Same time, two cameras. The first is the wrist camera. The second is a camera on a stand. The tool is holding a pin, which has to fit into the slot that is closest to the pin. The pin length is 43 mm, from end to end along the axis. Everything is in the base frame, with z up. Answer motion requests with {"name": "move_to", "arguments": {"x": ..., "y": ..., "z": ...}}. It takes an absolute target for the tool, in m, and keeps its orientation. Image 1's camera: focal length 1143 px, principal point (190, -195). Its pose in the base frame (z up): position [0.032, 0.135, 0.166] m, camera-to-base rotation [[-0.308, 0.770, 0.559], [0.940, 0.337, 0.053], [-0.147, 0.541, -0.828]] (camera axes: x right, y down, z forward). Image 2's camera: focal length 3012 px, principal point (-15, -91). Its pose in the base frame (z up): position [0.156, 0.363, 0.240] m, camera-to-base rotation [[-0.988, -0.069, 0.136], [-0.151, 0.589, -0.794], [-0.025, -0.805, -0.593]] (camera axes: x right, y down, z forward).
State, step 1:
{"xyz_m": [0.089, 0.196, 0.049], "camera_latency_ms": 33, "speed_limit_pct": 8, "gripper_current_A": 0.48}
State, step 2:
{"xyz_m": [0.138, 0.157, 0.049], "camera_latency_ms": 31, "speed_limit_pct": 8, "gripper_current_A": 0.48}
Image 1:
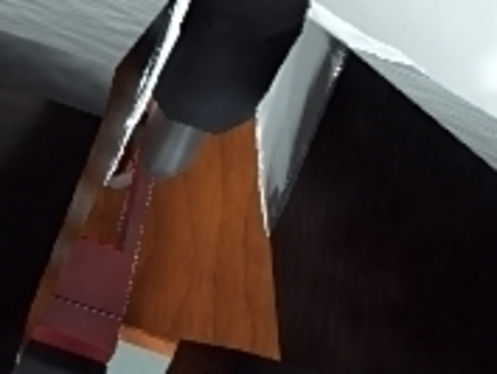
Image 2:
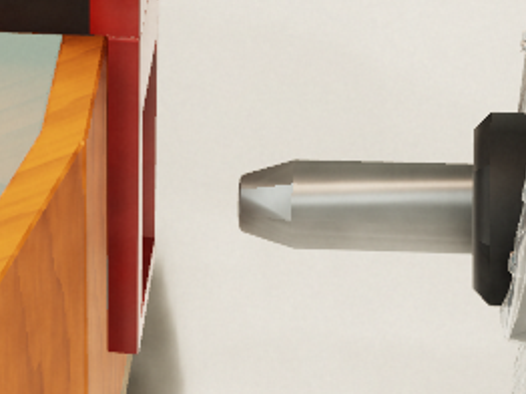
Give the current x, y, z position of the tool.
[0.138, 0.157, 0.049]

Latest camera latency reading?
31 ms
